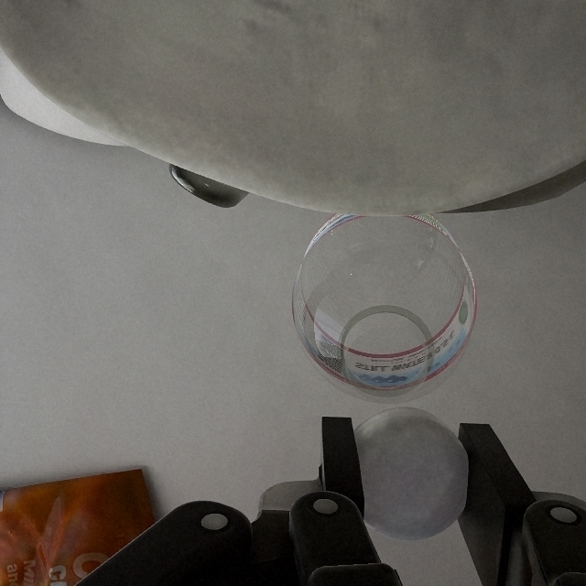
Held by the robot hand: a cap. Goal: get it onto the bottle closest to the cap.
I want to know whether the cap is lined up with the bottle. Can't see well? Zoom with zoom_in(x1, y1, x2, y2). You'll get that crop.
zoom_in(236, 236, 586, 586)
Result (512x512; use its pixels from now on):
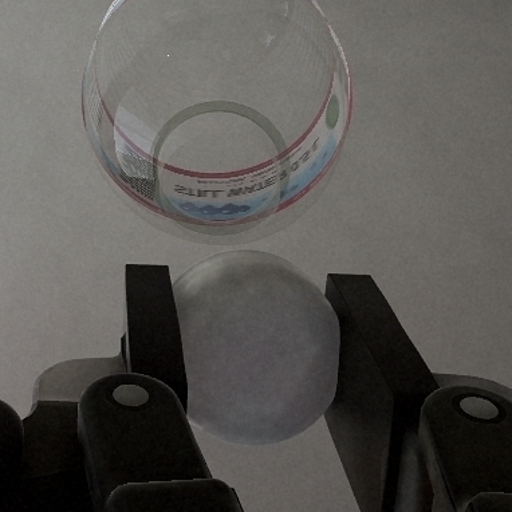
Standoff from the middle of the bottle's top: 31.3 mm
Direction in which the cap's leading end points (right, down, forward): [0.02, -0.02, 1.00]
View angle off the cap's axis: 17.0 deg

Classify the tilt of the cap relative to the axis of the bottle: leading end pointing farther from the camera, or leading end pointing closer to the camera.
Farther

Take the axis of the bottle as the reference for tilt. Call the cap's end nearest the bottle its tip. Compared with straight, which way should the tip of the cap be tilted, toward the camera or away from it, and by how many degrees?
Toward the camera, 13.9°
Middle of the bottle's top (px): [219, 189]

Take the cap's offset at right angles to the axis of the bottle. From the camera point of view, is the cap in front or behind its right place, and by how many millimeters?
Behind, 12.9 mm

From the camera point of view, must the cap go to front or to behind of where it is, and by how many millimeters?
To front, 12.9 mm
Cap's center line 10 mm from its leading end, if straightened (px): [245, 370]
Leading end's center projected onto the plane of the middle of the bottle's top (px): [236, 252]
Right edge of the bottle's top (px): [281, 186]
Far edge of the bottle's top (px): [223, 245]
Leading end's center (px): [243, 336]
